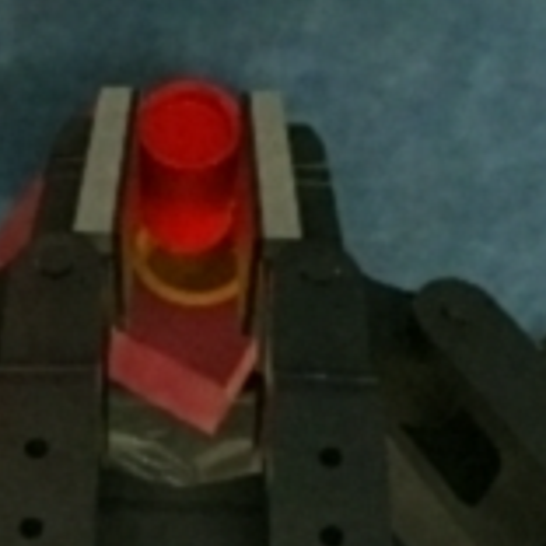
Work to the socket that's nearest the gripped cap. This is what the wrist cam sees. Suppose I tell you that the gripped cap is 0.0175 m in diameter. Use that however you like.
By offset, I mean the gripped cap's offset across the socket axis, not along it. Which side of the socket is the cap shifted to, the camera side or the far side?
The far side, 2.8 mm.
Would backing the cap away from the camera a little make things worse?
Yes
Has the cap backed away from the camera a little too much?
Yes
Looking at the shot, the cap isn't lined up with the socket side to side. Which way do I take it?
Right
